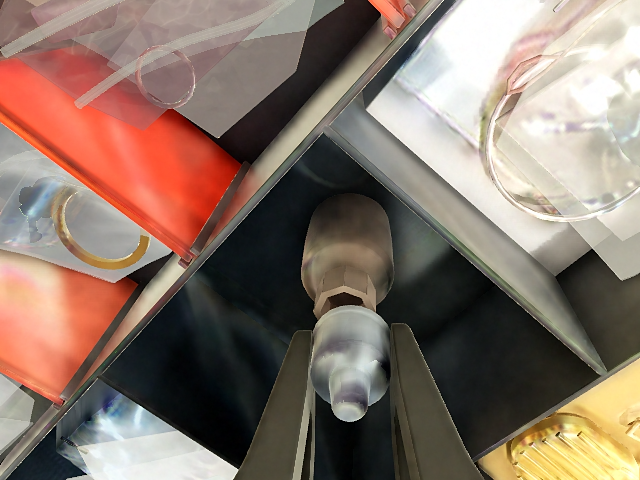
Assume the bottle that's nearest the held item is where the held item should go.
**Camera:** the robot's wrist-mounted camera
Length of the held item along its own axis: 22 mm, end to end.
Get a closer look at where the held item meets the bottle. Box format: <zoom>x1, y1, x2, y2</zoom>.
<zoom>240, 240, 430, 430</zoom>
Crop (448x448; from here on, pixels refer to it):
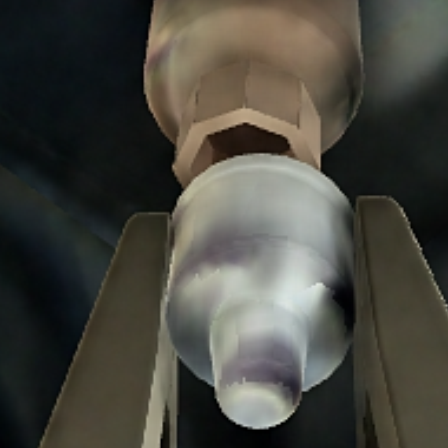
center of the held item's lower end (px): (265, 234)
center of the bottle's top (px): (245, 170)
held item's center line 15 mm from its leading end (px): (261, 343)
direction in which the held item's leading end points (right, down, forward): [0.07, -0.40, 0.91]
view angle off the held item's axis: 34°
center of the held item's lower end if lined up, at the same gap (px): (245, 178)
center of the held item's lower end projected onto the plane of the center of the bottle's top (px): (265, 226)
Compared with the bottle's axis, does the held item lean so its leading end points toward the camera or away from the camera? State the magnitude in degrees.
away, 4°
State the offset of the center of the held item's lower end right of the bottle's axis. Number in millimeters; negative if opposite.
2.1
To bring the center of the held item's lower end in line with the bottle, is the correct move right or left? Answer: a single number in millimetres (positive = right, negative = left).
-2.1
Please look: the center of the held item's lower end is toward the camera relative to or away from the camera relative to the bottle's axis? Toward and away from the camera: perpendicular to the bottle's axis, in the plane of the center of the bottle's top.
away
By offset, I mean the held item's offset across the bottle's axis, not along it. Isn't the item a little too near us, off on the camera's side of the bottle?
No
